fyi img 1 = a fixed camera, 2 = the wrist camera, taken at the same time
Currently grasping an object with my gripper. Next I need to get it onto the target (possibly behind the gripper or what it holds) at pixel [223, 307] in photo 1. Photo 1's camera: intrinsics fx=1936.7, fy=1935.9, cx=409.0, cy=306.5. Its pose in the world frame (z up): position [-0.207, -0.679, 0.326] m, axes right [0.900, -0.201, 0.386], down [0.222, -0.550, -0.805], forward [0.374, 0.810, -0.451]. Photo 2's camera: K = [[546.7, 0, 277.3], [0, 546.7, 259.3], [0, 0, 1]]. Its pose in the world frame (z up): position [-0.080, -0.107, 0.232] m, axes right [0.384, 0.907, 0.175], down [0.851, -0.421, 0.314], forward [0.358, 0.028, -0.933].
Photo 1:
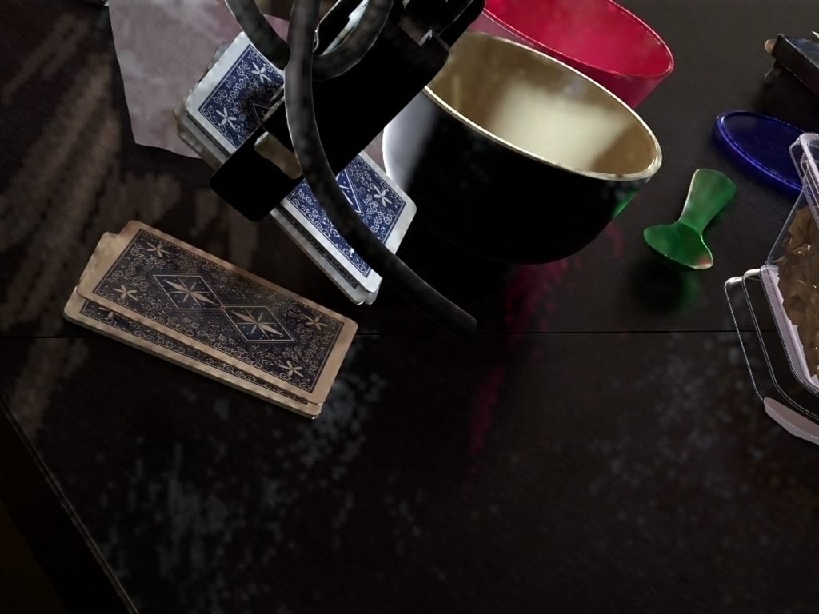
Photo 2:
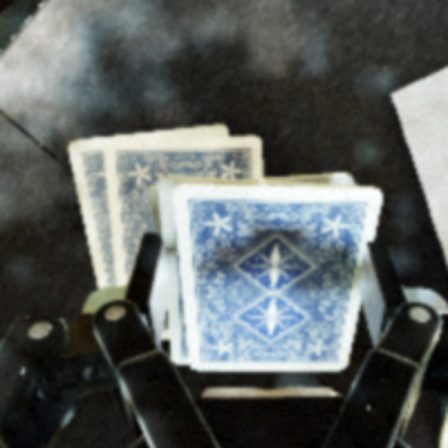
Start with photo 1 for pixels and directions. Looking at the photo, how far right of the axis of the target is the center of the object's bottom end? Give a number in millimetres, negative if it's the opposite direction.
+4.0
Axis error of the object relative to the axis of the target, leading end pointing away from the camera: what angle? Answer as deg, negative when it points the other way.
+10
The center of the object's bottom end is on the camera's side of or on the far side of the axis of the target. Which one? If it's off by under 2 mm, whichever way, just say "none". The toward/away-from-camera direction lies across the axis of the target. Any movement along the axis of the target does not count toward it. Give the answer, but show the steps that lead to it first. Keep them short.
Photo 1: leading end at [293, 172], target at [223, 307]
Photo 2: leading end at [260, 283], target at [189, 243]
Let g be the gap along the axis, d the offset away from photo 1's camera, and s the offset to the right in photo 1
s ≈ 4.0 mm
In photo 1 it looks 51.9 mm out along the axis: 0.87 g + 0.49 d = 51.9
In photo 2 it looks 24.0 mm across the axis (right is positive): 1.0 d + 0.03 s = 24.0
Solving: g = 46.2 mm, d = 23.9 mm
Final answer: far side
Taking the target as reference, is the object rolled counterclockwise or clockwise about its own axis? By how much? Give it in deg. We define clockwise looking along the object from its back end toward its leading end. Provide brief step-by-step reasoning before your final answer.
Across its leading end, its midline runs from [196, 77] to [388, 264]
Matched to the target, that would run from [197, 75] to [387, 265]
So it's rolled about 1° counterclockwise
Final answer: counterclockwise, 1°
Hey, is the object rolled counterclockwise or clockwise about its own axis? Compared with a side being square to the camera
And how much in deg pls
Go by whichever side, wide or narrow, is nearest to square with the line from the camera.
counterclockwise, 10°
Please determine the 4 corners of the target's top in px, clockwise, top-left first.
[131, 216], [360, 322], [323, 406], [72, 291]
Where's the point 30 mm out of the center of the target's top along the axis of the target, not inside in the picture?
[254, 235]
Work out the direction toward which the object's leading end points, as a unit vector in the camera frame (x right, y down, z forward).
[-0.68, 0.51, 0.52]
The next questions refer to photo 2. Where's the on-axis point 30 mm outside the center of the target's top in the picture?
[191, 265]
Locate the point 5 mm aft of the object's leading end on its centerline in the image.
[260, 292]
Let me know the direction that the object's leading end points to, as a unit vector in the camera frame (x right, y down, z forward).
[-0.02, -0.66, 0.75]
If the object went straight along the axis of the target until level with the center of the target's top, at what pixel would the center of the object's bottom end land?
[245, 245]
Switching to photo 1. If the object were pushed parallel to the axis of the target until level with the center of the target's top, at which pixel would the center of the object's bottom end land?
[246, 281]
